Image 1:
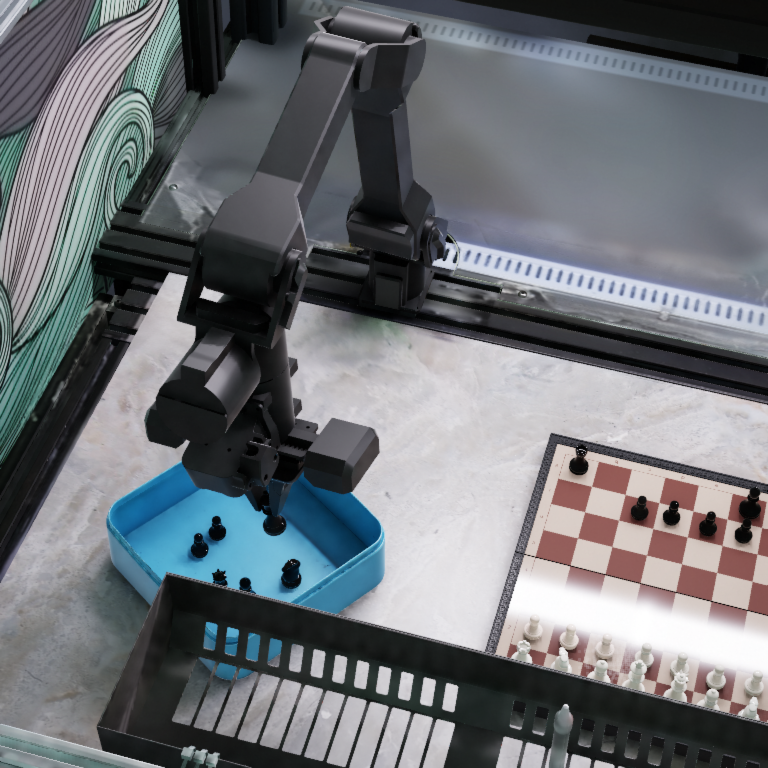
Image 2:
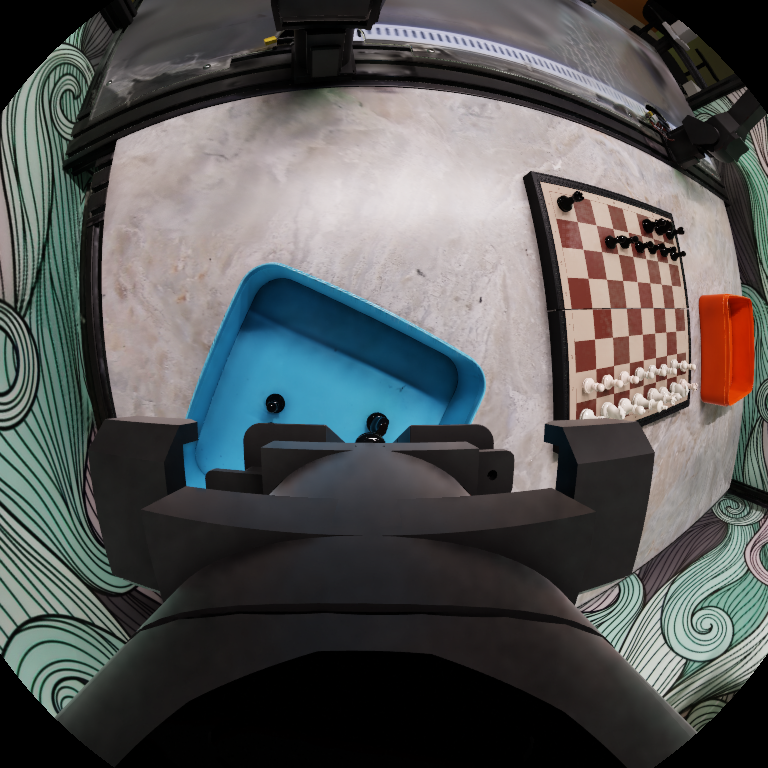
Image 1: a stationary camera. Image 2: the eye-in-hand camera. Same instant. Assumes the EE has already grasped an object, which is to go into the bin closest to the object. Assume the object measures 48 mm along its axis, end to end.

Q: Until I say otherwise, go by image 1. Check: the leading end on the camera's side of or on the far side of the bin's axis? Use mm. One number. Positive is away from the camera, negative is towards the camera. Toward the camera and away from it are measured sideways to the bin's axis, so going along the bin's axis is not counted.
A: -16.2
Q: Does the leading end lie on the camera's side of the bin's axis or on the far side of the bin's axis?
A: camera's side
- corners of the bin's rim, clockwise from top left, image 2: (256, 253), (494, 370), (384, 580), (165, 495)
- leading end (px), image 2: (370, 446)
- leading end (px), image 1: (275, 527)
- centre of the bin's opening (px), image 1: (245, 521)
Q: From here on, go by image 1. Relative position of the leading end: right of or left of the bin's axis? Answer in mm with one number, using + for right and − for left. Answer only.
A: 25.3
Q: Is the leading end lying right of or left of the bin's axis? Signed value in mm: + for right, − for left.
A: 25.3
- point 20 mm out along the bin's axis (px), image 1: (244, 507)
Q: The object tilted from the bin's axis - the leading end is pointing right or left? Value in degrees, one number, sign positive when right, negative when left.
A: 8
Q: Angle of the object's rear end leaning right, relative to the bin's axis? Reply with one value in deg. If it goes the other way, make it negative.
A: -8
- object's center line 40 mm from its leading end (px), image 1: (267, 497)
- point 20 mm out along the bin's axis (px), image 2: (320, 449)
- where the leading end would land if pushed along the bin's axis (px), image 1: (275, 535)
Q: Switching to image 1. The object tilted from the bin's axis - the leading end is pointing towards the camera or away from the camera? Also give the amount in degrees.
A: towards, 1 degree
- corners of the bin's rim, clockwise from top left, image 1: (98, 512), (264, 411), (392, 531), (223, 646)
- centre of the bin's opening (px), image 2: (321, 440)
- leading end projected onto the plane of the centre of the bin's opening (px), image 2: (367, 441)
